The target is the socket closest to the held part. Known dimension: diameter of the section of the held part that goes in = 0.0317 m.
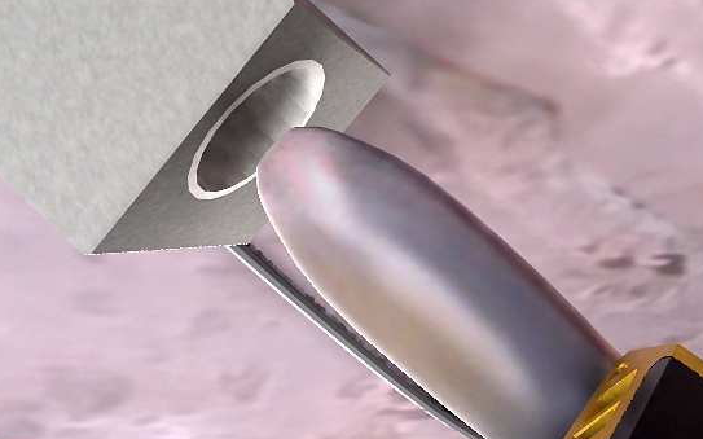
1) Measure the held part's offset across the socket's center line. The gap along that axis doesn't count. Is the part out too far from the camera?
No
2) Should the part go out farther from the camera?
Yes
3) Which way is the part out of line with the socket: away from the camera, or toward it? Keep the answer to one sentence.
It is out of line toward the camera.
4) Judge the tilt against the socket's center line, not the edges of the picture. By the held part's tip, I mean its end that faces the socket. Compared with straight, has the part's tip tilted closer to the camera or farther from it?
Closer to the camera.
